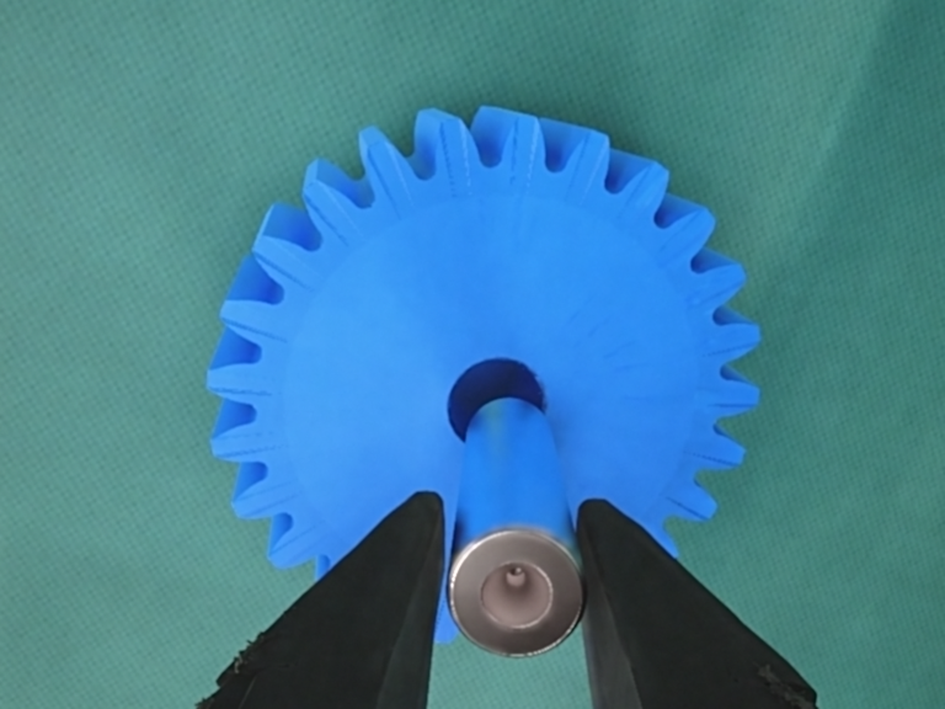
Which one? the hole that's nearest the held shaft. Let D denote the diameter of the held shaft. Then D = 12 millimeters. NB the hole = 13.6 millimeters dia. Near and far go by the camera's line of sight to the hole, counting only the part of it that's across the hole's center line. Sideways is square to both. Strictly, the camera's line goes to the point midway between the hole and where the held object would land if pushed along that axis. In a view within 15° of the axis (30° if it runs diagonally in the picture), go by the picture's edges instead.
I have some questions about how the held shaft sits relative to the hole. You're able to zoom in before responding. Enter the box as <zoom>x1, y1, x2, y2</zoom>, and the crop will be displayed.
<zoom>370, 200, 790, 620</zoom>
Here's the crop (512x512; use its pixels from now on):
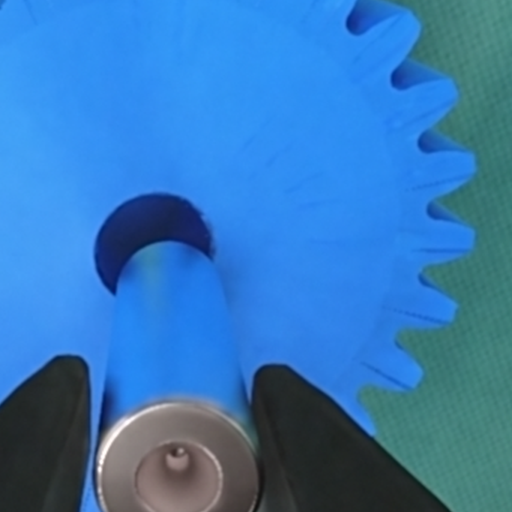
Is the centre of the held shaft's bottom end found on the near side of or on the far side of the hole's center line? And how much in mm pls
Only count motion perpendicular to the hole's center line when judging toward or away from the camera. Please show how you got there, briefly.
Leading end at (169, 291), hole at (155, 251)
Gap along the axis ≈ 4.9 mm
Pushed straight in, it lands at (161, 275)
Its miss has a component of 24.3 px to the far side
Scale that way ≈ 7.67 px/mm
Offset = 24.3 / 7.67 = 3.2 mm
Answer: 3.2 mm to the far side
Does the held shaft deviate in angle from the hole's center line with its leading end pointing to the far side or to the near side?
far side
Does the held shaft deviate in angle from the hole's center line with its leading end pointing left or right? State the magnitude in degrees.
6° right
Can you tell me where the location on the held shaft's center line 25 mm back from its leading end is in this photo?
(172, 362)
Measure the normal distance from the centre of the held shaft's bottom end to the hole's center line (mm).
3.2
